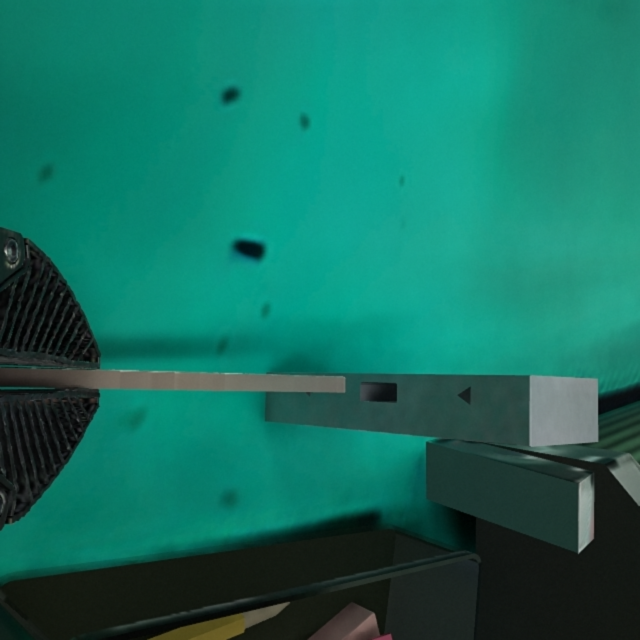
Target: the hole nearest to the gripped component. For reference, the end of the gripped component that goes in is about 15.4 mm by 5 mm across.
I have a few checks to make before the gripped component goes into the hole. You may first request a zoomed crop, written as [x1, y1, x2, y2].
[150, 230, 450, 530]
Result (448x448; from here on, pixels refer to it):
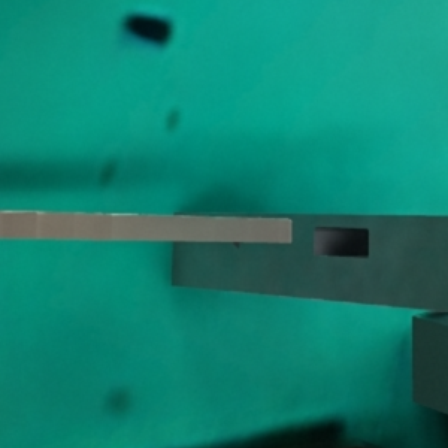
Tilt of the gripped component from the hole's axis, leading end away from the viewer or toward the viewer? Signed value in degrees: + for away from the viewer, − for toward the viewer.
-14
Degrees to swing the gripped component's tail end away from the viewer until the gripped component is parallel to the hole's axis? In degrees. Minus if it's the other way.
-14
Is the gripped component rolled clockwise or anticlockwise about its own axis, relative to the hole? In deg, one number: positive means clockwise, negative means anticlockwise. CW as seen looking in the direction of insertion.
0
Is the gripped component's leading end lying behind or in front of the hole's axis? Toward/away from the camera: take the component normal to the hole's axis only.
in front
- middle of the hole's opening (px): (340, 242)
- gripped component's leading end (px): (276, 230)
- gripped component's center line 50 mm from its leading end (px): (49, 225)
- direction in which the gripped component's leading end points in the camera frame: [0.88, 0.06, 0.47]
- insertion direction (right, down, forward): [0.73, 0.08, 0.67]
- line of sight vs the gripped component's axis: 60°
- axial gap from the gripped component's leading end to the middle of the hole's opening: 23 mm
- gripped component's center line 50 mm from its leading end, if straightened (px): (79, 224)
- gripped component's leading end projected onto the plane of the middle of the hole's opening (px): (349, 232)
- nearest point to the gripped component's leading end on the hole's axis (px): (268, 240)
